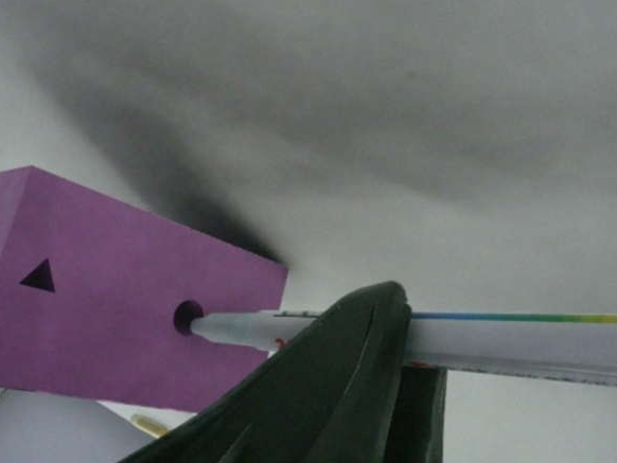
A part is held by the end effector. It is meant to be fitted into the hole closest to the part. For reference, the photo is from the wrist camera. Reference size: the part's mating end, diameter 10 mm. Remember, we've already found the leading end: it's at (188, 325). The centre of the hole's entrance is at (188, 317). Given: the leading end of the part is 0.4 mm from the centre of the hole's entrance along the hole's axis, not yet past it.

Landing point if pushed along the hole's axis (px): (188, 325)
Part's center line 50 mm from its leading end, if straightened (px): (311, 352)
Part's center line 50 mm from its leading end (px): (311, 332)
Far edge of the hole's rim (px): (203, 320)

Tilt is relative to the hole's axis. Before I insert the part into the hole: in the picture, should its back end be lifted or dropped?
Dropped

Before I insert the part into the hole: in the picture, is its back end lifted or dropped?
Lifted
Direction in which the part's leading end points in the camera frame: [-0.70, 0.08, 0.71]
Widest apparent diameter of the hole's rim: 37 px
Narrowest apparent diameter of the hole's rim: 30 px
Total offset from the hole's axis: 0.0023 m
